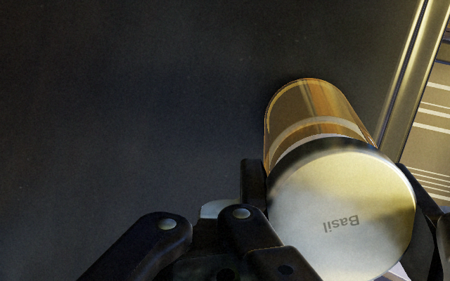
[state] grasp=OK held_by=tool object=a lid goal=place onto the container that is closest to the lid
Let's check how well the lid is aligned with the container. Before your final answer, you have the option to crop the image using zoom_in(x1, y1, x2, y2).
zoom_in(220, 51, 450, 281)
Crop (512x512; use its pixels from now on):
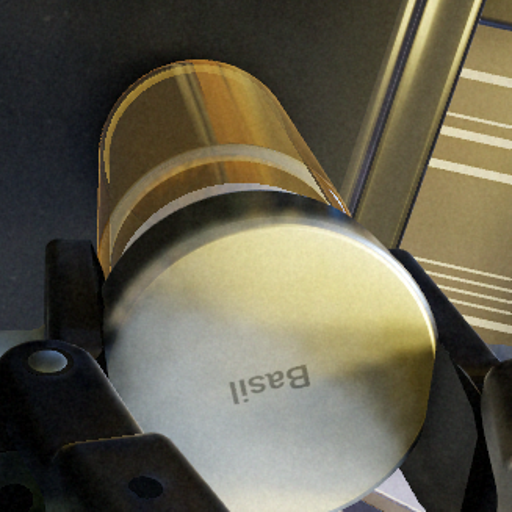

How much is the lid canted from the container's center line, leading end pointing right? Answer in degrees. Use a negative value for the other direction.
-5

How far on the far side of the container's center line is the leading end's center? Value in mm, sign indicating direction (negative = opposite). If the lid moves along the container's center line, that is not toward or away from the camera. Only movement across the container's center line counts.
-1.9

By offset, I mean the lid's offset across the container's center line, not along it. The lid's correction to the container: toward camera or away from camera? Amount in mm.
Away from camera, 1.9 mm.
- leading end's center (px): (247, 340)
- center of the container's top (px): (228, 274)
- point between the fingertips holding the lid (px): (220, 292)
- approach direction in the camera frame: [0.08, -0.32, 0.94]
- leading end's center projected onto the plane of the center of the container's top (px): (226, 263)
